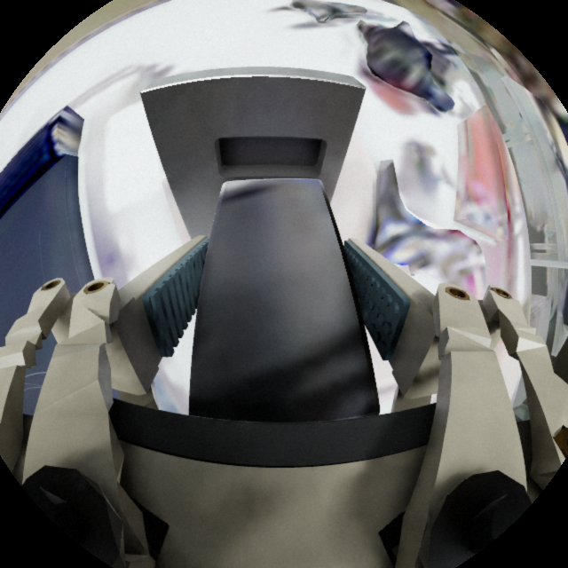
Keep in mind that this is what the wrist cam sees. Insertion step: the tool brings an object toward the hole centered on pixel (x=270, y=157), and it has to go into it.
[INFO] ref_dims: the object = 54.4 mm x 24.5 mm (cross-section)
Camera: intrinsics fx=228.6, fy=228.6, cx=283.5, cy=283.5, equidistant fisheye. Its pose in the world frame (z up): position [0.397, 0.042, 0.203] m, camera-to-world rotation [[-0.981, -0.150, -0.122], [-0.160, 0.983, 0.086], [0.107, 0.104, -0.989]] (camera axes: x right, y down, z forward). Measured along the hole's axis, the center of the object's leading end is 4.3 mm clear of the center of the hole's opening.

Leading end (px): [272, 195]
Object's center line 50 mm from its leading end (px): [275, 263]
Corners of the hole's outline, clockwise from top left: [213, 138], [328, 140], [319, 178], [219, 177]
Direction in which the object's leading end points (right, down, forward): [-0.06, -0.83, 0.55]
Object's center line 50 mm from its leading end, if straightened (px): [275, 272]

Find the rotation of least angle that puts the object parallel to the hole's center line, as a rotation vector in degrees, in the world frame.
[-8, -2, 0]

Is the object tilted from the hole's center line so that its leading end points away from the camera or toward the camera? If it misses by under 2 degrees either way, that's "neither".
Away

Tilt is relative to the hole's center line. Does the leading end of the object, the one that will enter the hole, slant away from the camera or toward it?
away

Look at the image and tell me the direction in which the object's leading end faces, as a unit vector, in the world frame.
[0.12, -0.76, -0.64]

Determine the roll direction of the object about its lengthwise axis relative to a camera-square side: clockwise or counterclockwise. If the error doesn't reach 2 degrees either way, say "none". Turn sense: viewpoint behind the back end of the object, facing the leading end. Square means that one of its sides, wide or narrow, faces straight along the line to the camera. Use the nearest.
none

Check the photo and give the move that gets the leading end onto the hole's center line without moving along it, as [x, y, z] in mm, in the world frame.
[4.0, -11.5, 19.7]

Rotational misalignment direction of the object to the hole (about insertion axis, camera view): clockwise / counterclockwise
counterclockwise

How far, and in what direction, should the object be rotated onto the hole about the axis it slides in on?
2 degrees clockwise

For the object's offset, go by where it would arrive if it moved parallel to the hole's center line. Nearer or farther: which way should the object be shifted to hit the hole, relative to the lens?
Nearer

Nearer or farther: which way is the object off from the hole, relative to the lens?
Farther
